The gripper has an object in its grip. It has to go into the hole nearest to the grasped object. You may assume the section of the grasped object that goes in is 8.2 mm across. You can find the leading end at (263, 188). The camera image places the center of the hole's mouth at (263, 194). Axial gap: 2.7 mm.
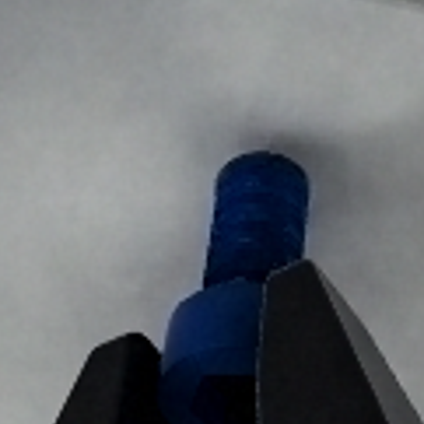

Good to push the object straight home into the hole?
No. Swing the object's back end 3° toward the camera, pivoting on its leading end. Shift the object 2.5 mm away from the camera. Then push it straight in.
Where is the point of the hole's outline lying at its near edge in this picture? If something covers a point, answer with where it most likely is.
(270, 153)
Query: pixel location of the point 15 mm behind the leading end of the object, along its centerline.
(249, 297)
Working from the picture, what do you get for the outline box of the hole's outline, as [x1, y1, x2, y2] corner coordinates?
[215, 153, 312, 233]
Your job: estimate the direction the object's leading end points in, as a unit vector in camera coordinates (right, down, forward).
[0.12, -0.65, 0.75]
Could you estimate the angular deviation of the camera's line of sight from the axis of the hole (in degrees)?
35°
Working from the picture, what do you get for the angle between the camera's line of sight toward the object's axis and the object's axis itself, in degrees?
38°
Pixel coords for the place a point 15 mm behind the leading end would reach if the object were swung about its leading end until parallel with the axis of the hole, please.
(246, 289)
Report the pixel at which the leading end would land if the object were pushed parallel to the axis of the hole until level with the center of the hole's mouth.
(266, 172)
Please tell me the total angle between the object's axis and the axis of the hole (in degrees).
4°
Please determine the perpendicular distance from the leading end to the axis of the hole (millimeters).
2.5 mm
